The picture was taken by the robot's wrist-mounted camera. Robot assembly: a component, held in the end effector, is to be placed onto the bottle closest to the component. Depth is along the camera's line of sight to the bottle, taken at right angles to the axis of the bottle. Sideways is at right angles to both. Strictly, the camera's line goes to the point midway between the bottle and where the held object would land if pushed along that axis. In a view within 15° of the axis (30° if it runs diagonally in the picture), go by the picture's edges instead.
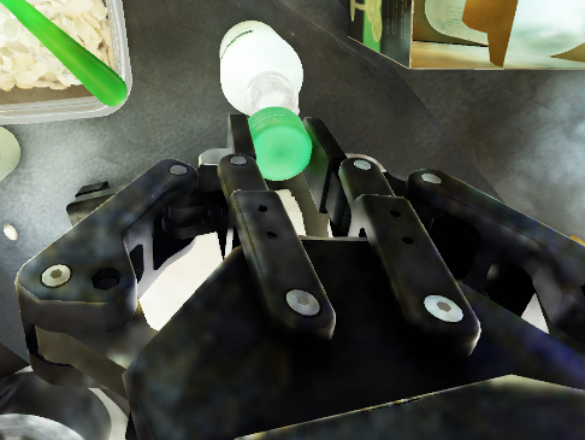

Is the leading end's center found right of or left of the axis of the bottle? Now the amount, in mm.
left, 4.9 mm
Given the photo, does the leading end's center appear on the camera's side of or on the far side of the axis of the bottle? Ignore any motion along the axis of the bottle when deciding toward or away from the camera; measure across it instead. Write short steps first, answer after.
Leading end at (272,133), bottle at (276,111)
Gap along the axis ≈ 11.8 mm
Pushed straight on, it lands at (268,123)
Its miss has a component of 8.5 px away from the camera
Scale that way ≈ 2.15 px/mm
Offset = 8.5 / 2.15 = 4.0 mm
So: far side
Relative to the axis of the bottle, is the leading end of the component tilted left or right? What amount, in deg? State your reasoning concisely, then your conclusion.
Leading end at (272,133)
10 mm back along its center line: (276,144)
If it were straight, that would be at (275,142)
The difference has a component of 0.2 px right
At about 2.58 px/mm, that's 0.2 / 2.58 = 0.1 mm
Its rear end leans asin(0.1 / 10) = 1° that way, so its leading end points left
So: left, 1°
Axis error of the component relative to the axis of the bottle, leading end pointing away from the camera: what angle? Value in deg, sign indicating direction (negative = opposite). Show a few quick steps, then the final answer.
Leading end at (272,133)
10 mm back along its center line: (276,144)
If it were straight, that would be at (275,142)
The difference has a component of 2.2 px away from the camera
At about 2.36 px/mm, that's 2.2 / 2.36 = 0.9 mm
Its rear end leans asin(0.9 / 10) = 5° that way, so its leading end points towards the camera
So: -5
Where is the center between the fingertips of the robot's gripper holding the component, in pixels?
(272,136)
